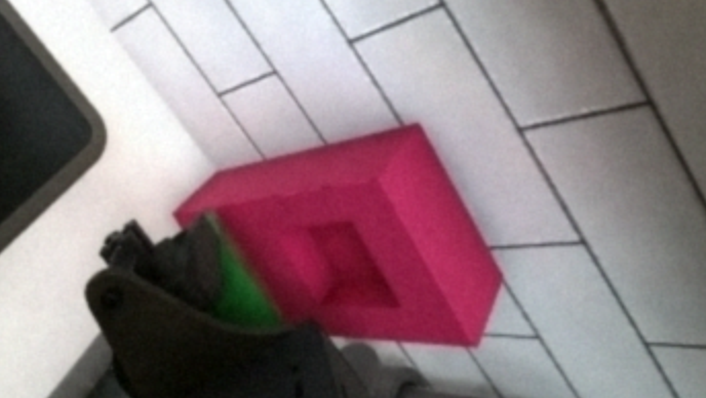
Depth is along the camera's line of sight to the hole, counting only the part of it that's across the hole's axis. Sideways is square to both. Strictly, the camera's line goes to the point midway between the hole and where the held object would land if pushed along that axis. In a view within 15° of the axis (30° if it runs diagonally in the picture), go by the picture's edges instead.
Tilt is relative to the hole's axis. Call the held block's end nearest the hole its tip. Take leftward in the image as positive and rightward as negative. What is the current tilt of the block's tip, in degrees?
-14°

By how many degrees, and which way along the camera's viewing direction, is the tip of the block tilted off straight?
35° toward the camera

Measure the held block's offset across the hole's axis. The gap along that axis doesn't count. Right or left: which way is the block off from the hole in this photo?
It's off to the left.

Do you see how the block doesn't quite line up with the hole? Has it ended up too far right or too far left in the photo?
It's ended up too far left.

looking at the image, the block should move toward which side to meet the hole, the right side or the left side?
the right side
